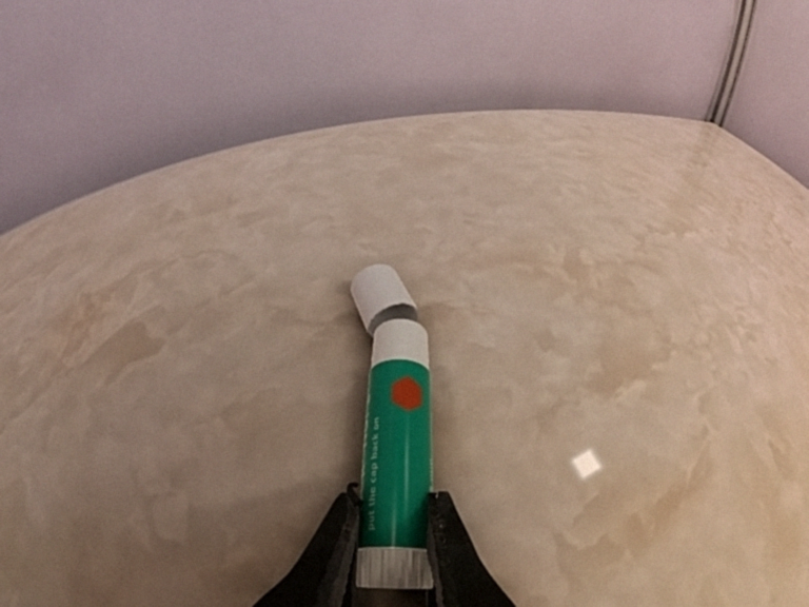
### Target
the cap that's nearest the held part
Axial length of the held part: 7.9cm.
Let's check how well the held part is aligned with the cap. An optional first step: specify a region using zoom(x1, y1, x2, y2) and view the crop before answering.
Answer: zoom(290, 240, 600, 550)
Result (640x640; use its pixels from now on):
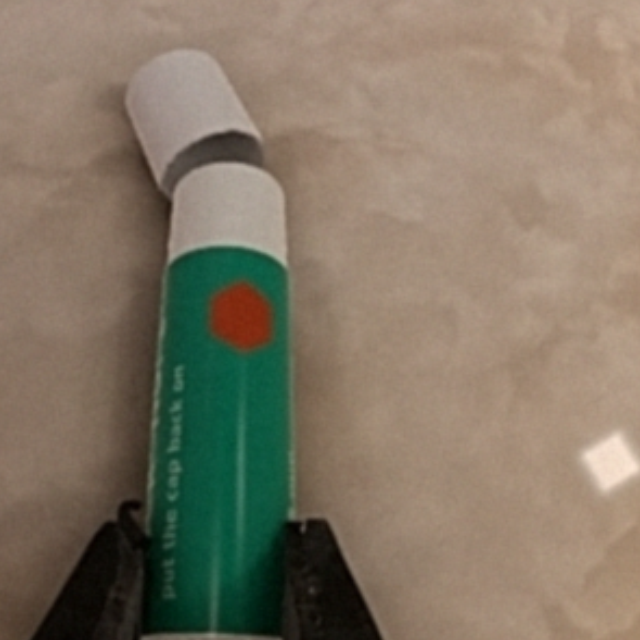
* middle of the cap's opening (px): [214, 171]
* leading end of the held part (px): [228, 196]
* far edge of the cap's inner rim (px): [228, 199]
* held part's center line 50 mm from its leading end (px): [221, 500]
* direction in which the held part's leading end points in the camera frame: [0.01, -0.74, 0.67]
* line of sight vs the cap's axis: 52.5°
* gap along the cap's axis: 7.5 mm
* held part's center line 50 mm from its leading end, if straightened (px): [367, 470]
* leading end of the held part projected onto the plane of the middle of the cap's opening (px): [212, 164]

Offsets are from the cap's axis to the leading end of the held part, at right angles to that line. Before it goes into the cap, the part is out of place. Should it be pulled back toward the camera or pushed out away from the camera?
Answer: Pushed out

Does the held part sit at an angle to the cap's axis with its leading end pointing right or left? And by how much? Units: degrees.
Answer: right, 22.0°

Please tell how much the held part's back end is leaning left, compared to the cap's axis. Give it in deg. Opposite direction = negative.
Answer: +22.0
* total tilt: 22.7°
